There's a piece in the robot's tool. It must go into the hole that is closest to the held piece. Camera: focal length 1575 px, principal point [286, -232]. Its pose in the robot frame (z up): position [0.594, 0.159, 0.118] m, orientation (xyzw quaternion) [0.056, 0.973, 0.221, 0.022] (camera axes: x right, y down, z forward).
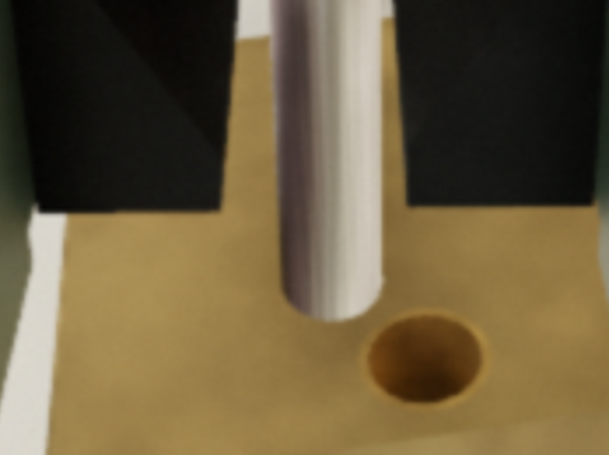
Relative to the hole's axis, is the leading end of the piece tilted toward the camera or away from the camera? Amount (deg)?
Away, 1°
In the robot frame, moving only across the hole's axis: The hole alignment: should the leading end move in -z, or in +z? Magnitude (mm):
+z, 0.9 mm
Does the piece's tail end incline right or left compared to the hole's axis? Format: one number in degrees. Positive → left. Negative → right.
-5
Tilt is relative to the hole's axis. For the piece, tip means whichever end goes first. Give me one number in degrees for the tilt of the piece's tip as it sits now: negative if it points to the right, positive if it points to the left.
+5°
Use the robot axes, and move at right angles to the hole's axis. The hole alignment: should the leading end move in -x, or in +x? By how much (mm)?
-x, 6.9 mm
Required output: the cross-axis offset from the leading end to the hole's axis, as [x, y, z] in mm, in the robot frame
[-6.9, 0.0, 0.9]
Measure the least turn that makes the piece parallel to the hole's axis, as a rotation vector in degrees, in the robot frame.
[0, 0, 5]
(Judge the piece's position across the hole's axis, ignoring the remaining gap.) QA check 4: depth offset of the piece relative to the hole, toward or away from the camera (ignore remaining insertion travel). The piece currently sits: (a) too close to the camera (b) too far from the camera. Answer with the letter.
b
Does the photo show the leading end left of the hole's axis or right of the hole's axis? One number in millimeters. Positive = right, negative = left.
-6.8
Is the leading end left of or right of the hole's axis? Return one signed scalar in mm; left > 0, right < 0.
6.8
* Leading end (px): [331, 285]
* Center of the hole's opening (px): [425, 358]
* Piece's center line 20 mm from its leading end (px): [326, 87]
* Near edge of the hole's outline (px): [432, 403]
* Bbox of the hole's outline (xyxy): [367, 315, 482, 403]
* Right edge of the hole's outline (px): [481, 350]
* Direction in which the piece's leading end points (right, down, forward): [0.03, 0.90, 0.44]
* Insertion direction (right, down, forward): [0.12, 0.90, 0.43]
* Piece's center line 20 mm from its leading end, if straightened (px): [301, 87]
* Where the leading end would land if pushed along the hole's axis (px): [341, 355]
